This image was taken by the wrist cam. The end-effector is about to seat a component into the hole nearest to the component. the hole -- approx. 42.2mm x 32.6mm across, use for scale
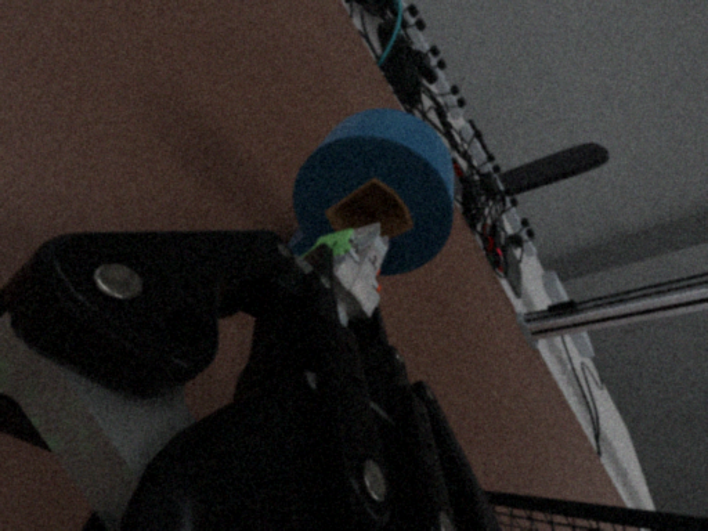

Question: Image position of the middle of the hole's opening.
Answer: (368, 219)
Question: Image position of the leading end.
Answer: (360, 235)
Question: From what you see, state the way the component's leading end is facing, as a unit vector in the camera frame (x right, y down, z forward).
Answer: [0.36, -0.70, 0.61]
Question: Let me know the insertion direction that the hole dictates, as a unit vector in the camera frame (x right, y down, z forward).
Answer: [0.25, -0.67, 0.69]
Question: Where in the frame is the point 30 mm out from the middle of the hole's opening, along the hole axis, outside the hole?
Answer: (355, 252)
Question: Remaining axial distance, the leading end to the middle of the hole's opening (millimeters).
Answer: 8.6 mm
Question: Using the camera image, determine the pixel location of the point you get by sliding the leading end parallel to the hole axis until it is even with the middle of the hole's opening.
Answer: (363, 226)
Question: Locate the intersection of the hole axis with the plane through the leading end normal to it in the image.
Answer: (364, 227)
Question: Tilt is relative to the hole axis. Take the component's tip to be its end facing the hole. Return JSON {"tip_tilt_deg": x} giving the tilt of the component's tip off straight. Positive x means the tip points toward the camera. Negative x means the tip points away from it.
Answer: {"tip_tilt_deg": 6}
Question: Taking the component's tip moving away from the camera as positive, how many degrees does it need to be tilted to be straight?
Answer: 6°
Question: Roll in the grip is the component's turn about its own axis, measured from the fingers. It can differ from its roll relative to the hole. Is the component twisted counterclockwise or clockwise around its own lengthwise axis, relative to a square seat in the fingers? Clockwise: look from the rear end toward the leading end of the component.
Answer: Clockwise
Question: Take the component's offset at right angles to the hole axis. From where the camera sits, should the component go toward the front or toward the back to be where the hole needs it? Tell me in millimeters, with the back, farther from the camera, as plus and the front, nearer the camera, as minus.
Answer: -6.5 mm
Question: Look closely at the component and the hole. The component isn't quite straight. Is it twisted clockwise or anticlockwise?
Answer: clockwise
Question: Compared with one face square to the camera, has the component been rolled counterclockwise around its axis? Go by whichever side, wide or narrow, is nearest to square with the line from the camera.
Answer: No
